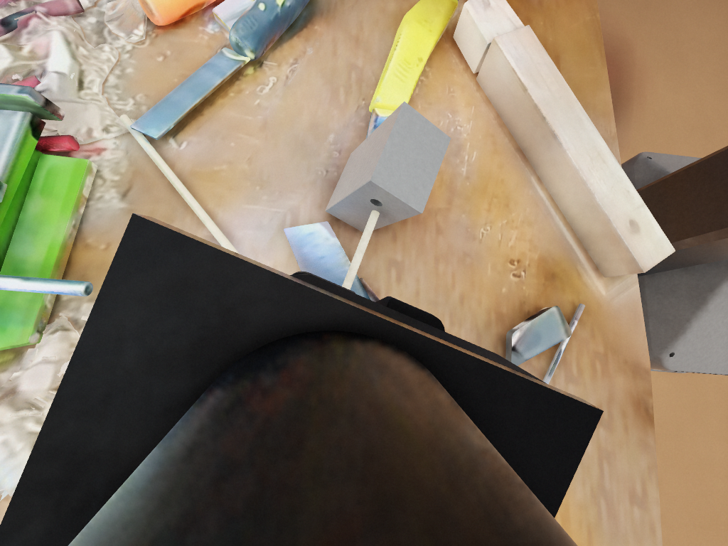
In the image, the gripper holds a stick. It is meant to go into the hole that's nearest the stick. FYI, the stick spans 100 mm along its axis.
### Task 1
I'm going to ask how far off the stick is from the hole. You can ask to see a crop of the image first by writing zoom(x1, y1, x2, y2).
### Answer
zoom(330, 170, 430, 270)
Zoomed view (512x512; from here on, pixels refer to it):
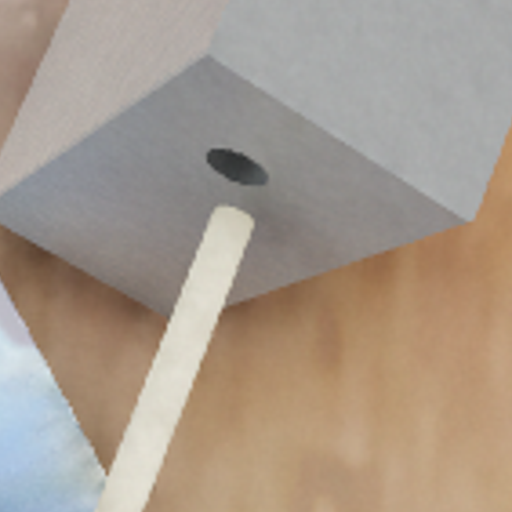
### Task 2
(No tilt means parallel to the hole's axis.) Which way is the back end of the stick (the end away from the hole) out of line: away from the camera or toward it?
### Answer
Toward it
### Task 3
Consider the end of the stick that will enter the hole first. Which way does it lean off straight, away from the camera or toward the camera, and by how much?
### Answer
Away from the camera, 4°
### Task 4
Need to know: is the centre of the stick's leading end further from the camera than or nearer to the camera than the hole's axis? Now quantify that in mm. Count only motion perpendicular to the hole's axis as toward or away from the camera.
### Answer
further, 7.0 mm
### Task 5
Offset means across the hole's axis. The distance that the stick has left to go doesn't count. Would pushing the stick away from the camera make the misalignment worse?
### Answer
Yes
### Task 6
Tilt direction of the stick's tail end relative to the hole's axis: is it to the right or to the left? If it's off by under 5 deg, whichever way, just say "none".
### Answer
none
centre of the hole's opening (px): (236, 167)
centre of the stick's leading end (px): (233, 217)
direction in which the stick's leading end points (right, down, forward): [0.34, -0.90, 0.26]
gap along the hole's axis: 2.5 mm
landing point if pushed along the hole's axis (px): (242, 198)
